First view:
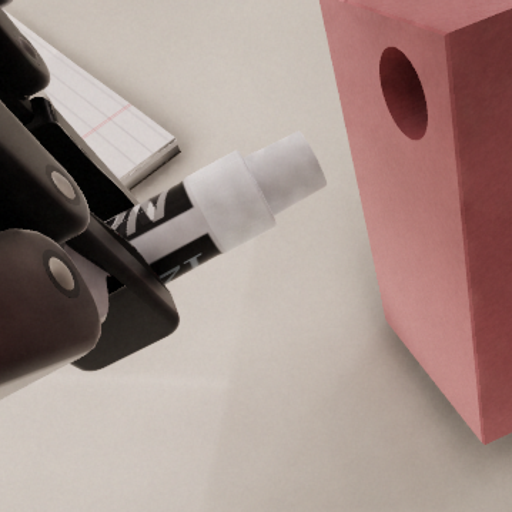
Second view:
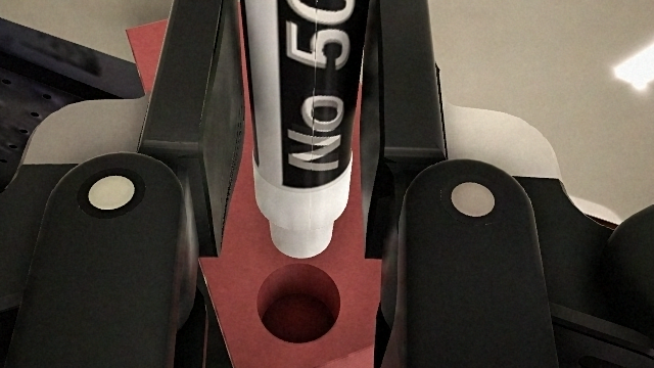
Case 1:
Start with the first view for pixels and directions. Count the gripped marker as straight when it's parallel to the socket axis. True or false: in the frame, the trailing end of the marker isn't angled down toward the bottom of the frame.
False

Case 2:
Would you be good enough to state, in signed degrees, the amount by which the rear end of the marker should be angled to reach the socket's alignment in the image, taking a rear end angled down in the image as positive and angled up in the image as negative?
-6°

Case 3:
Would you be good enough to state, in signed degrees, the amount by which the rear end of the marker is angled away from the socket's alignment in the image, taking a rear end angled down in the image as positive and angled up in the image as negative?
+6°

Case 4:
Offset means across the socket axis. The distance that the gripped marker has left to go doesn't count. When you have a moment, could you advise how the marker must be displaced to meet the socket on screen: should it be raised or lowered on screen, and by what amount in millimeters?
Raised, 5 mm

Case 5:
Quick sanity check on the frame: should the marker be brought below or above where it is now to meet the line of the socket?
Above

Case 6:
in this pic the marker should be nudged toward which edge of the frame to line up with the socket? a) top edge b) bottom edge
a

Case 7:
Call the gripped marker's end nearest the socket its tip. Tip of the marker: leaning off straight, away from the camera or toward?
Toward

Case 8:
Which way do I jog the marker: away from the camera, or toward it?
toward

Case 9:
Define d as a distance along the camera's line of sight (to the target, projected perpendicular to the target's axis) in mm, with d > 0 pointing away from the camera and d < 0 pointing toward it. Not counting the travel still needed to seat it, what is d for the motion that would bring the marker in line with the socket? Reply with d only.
-6
